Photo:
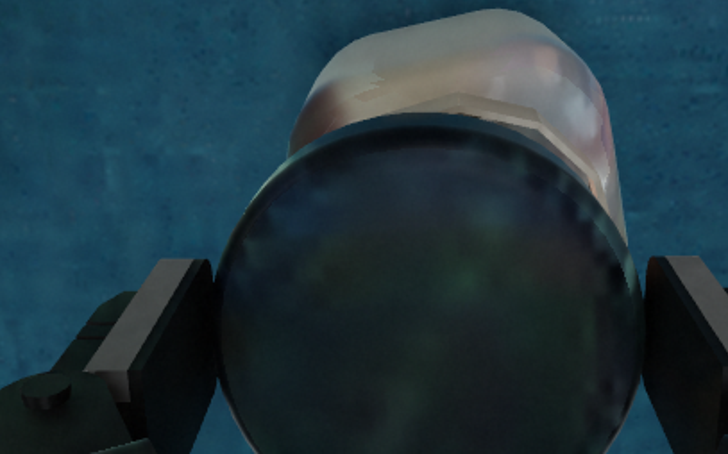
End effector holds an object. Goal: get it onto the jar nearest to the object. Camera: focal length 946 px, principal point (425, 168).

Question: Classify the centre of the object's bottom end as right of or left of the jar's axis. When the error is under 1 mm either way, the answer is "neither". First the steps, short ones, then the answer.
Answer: Leading end at (425, 314), jar at (464, 255)
Gap along the axis ≈ 35.5 mm
Pushed straight on, it lands at (424, 233)
Its miss has a component of 38.1 px left
Scale that way ≈ 5.05 px/mm
Offset = 38.1 / 5.05 = 7.5 mm
Answer: left
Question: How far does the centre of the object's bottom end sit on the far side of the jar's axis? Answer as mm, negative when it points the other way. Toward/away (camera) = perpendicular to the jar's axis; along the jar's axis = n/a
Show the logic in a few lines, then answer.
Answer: Leading end at (425, 314), jar at (464, 255)
Gap along the axis ≈ 35.5 mm
Pushed straight on, it lands at (424, 233)
Its miss has a component of 24.2 px toward the camera
Scale that way ≈ 4.67 px/mm
Offset = 24.2 / 4.67 = 5.2 mm
Answer: -5.2
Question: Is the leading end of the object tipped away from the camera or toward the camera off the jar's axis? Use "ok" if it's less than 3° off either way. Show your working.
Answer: If it were straight, the object would be seen about 27° from end-on
It's seen about 25° from end-on
Its back end leans 27 - 25 = 2° toward the camera, so its leading end points away from the camera
Answer: ok
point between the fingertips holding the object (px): (430, 316)
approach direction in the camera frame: [0.00, -0.31, 0.95]
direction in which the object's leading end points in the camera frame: [0.00, -0.28, 0.96]
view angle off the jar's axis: 23°
